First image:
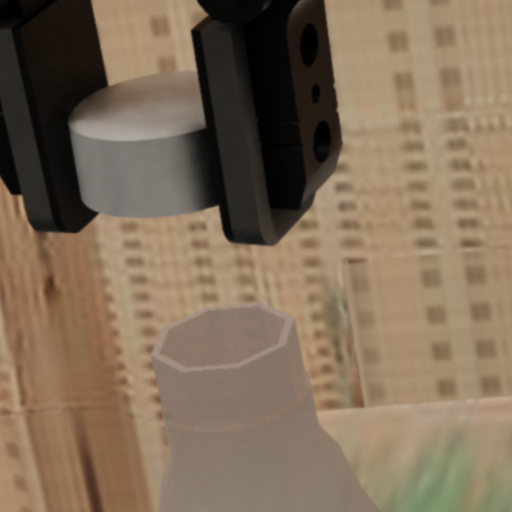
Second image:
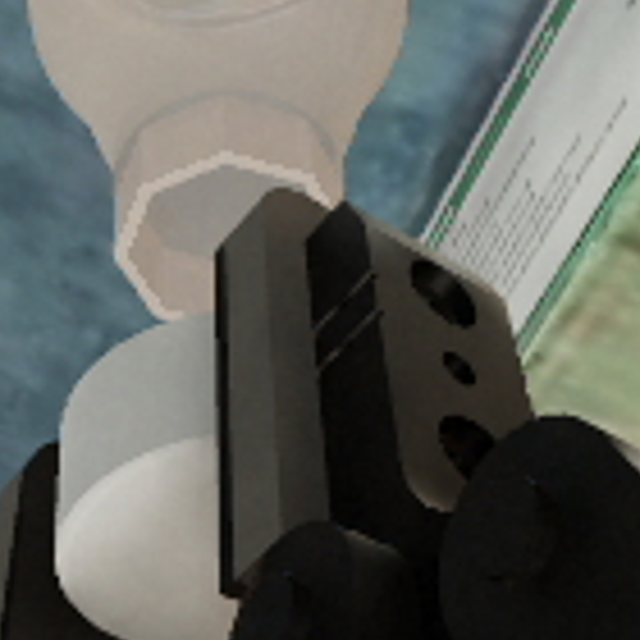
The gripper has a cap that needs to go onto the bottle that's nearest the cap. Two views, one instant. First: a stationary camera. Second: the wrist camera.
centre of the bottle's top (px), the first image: (222, 336)
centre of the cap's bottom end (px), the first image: (172, 181)
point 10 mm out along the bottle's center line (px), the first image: (211, 283)
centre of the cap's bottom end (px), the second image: (235, 432)
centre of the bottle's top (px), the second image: (232, 248)
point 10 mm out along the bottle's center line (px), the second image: (235, 310)
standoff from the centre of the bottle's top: 29.8 mm
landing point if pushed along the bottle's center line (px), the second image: (225, 227)
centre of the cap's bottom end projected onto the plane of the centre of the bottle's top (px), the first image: (206, 341)

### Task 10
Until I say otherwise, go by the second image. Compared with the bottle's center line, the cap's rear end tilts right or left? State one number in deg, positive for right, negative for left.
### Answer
1

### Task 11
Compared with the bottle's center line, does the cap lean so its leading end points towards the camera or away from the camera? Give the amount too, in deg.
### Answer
towards, 3 deg

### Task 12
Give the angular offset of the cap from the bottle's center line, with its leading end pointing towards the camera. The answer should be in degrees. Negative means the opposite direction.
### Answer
3

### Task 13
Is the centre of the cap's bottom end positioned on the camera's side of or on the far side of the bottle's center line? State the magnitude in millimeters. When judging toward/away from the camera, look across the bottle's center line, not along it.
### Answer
camera's side, 2.8 mm

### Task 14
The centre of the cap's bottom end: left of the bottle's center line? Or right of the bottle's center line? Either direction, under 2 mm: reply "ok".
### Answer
ok
